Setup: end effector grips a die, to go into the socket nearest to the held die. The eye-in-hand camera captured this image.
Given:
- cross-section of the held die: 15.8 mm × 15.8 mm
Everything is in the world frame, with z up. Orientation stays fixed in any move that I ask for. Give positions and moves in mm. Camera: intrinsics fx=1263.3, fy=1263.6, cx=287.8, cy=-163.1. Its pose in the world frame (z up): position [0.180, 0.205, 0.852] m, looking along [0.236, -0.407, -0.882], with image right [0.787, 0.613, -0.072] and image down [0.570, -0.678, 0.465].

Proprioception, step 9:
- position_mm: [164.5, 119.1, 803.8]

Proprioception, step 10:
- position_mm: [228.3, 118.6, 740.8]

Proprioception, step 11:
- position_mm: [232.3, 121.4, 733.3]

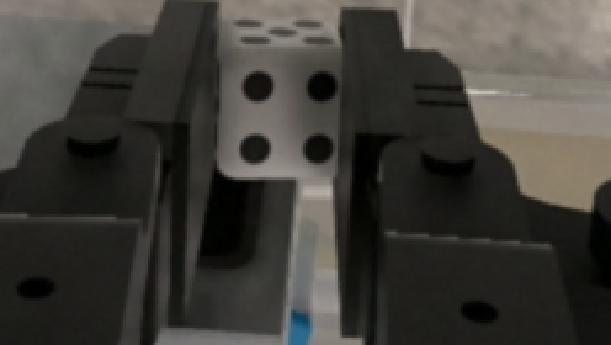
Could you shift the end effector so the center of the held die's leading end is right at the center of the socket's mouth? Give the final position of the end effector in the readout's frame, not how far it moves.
[224.7, 108.8, 733.8]
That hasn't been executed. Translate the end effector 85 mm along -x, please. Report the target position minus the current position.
[-85.0, 0.0, 0.0]
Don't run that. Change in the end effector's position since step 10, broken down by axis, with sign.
[4.0, 2.8, -7.5]
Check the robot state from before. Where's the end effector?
[232.3, 121.4, 733.3]
